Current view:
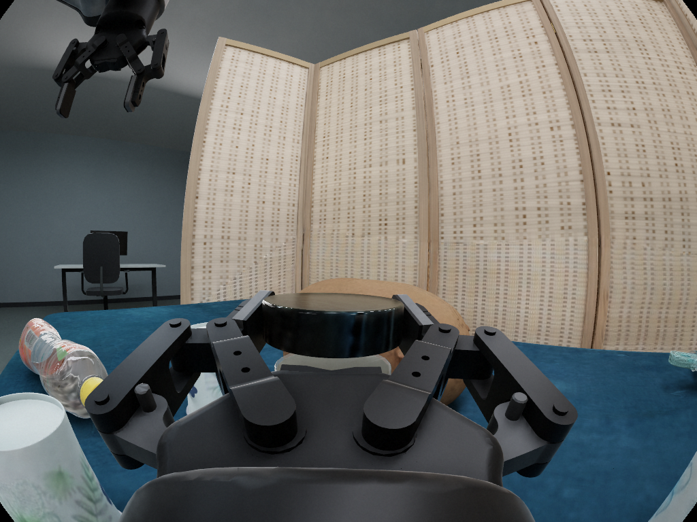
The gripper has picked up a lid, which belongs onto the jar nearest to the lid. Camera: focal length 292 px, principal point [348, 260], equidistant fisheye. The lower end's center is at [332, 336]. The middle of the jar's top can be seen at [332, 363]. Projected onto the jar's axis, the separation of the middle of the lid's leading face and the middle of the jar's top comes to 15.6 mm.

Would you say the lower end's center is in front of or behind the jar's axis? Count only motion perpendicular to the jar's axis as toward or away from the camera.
in front
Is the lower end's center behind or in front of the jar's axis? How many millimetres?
in front, 4.2 mm
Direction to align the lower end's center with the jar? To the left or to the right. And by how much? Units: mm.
right, 0.2 mm
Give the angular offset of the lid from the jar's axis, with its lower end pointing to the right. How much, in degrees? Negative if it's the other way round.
-1.2
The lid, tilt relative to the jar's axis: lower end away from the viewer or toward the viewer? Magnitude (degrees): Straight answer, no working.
toward, 1.0°
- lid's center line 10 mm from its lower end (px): [332, 315]
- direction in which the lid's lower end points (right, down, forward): [-0.03, 1.00, 0.00]
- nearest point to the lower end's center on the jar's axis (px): [332, 334]
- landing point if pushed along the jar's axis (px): [332, 367]
